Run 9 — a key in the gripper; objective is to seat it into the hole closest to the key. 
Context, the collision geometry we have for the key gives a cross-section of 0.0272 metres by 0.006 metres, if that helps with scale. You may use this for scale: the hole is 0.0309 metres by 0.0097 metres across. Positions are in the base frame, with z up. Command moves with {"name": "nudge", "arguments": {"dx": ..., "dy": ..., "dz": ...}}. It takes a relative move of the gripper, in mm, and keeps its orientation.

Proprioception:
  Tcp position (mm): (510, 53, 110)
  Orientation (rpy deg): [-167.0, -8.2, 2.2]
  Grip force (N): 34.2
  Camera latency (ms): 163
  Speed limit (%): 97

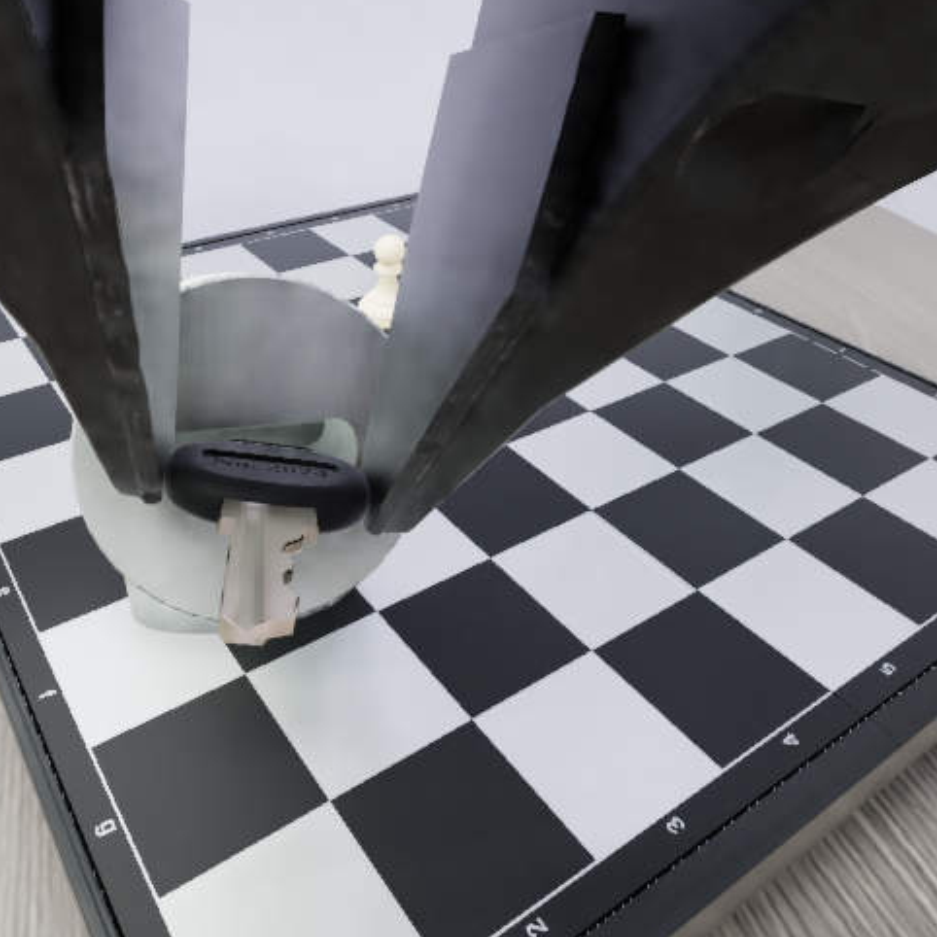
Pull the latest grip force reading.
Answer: 34.2 N
